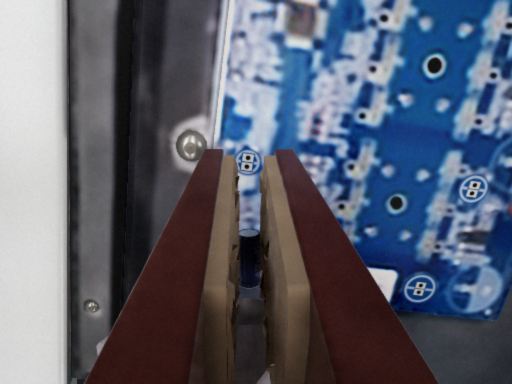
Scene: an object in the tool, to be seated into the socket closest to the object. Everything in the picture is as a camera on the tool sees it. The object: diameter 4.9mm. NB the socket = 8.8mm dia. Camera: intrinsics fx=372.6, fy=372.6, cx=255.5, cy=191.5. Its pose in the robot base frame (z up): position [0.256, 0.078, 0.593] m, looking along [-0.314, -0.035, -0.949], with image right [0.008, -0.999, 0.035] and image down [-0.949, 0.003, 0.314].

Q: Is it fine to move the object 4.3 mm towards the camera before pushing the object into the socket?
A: Yes. It's already straight, so go ahead.

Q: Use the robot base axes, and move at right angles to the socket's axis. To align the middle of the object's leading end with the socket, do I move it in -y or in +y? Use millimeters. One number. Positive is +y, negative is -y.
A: 0.2

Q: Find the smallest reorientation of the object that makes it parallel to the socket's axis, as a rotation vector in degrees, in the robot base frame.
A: [0, -2, -1]

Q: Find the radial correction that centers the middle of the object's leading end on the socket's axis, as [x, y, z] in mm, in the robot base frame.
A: [0.0, 0.2, 4.2]

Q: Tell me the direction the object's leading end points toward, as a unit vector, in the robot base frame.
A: [-1.00, -0.01, 0.03]
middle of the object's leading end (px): (249, 283)
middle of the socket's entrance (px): (248, 311)
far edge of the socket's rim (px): (248, 297)
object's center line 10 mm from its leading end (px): (248, 237)
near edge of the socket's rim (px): (247, 326)
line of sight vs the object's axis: 60 deg
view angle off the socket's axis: 54 deg
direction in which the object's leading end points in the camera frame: [0.00, 0.96, 0.28]
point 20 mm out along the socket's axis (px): (249, 214)
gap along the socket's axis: 3.4 mm
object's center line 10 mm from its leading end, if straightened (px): (249, 238)
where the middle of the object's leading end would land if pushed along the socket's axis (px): (248, 298)
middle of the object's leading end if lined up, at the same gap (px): (248, 295)
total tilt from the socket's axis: 2 deg
